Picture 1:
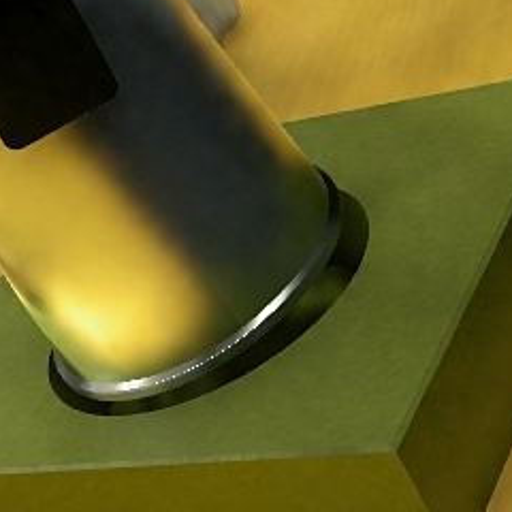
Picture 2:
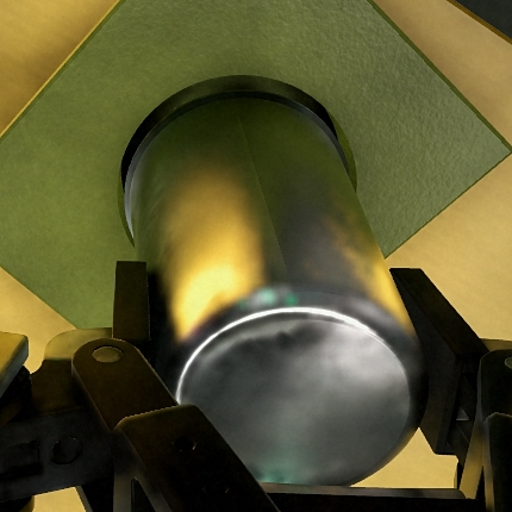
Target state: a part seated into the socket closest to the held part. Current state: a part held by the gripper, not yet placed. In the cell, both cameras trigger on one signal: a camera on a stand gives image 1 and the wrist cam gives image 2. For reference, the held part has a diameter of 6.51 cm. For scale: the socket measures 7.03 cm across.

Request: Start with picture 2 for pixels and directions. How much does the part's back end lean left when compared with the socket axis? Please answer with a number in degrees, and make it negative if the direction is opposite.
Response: 0
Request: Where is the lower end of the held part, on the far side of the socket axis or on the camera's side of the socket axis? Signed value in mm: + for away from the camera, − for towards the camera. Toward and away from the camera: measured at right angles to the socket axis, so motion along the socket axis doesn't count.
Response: 0
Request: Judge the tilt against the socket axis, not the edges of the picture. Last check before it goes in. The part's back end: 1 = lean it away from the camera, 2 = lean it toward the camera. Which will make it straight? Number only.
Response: 2
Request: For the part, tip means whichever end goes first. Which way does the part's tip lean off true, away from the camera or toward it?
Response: Toward
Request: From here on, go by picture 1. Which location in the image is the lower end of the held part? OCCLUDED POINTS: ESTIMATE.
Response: [198, 277]
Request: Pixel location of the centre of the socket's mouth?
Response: [205, 292]
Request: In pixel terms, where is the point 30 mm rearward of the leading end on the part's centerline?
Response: [117, 163]
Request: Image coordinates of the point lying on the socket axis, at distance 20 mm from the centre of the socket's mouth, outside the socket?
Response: [159, 211]
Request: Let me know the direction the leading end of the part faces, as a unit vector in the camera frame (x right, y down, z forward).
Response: [0.51, 0.78, 0.36]
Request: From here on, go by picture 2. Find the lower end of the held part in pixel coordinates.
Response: [235, 197]
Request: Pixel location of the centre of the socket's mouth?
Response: [235, 193]
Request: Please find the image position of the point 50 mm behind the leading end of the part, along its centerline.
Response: [260, 288]
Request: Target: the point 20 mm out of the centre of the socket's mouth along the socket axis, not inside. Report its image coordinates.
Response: [242, 218]
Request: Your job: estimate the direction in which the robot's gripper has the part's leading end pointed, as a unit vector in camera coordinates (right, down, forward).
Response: [0.03, -0.46, 0.89]
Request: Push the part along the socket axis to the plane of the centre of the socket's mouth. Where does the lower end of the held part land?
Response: [234, 193]
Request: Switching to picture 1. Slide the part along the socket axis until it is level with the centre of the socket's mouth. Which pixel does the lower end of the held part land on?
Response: [206, 291]
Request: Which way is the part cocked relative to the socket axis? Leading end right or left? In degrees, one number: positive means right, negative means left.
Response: 5
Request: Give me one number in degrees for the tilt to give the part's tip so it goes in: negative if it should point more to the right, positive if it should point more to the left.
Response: +5°
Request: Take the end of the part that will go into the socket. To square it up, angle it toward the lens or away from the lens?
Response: Toward the lens
